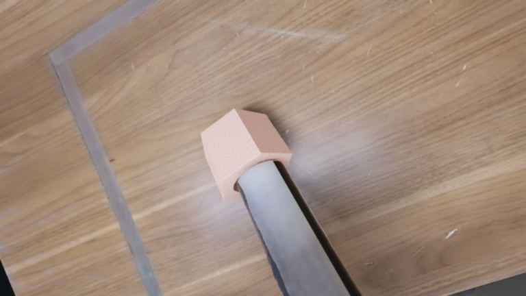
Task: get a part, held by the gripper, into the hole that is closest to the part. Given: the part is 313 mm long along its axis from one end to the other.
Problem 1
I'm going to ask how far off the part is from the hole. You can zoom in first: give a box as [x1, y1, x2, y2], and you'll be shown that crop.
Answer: [160, 66, 390, 296]
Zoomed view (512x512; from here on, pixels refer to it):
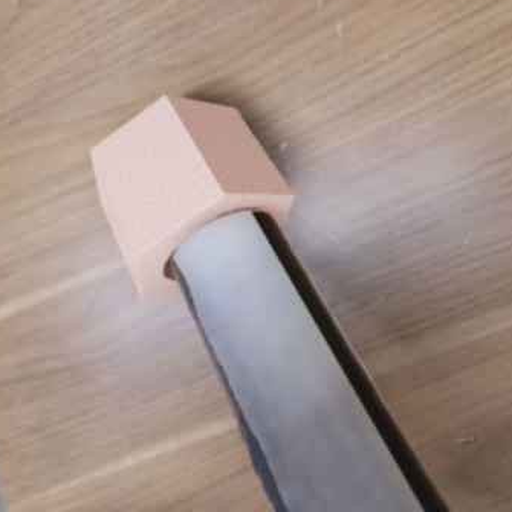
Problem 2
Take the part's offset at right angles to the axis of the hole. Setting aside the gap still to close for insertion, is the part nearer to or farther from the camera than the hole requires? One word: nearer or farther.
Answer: nearer
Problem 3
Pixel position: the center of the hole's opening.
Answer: (217, 249)
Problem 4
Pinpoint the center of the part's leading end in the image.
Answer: (223, 242)
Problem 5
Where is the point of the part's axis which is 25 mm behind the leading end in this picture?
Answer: (250, 294)
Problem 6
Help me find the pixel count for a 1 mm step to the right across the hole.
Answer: 2.4
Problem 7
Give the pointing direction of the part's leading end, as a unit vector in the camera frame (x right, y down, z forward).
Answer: [-0.42, -0.75, 0.51]
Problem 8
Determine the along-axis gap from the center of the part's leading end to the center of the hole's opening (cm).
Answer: 0.2 cm
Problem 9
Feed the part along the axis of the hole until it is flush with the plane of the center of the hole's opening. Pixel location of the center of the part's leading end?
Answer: (221, 238)
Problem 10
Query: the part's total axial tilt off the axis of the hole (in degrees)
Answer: 2°
